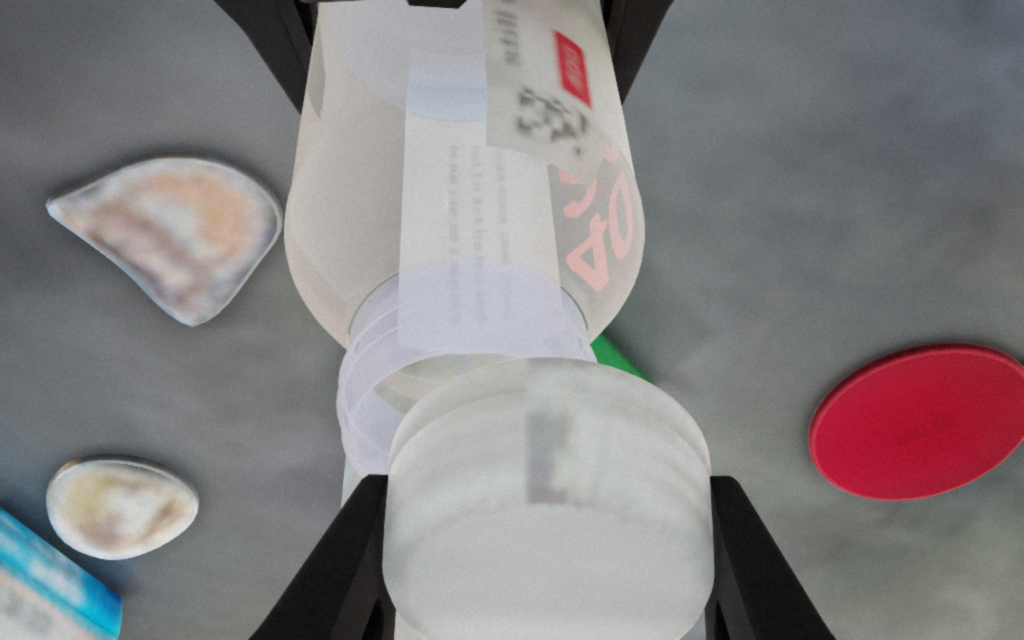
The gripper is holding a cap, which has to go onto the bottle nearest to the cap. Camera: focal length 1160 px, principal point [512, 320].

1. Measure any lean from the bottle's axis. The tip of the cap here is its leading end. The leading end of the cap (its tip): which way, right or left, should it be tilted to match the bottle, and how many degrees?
Left, 5°
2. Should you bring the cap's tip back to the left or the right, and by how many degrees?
The left, 5°
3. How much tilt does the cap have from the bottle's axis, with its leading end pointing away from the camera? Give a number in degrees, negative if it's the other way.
1
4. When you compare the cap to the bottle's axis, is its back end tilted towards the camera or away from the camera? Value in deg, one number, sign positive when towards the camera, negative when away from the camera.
1
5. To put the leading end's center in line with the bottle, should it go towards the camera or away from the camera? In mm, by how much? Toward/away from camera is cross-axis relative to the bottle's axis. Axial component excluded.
0 mm
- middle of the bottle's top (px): [471, 439]
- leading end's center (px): [549, 465]
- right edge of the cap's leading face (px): [709, 466]
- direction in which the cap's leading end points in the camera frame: [0.04, -0.67, 0.74]
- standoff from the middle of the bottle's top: 5 mm
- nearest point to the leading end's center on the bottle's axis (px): [471, 468]
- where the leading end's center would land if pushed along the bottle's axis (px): [546, 437]
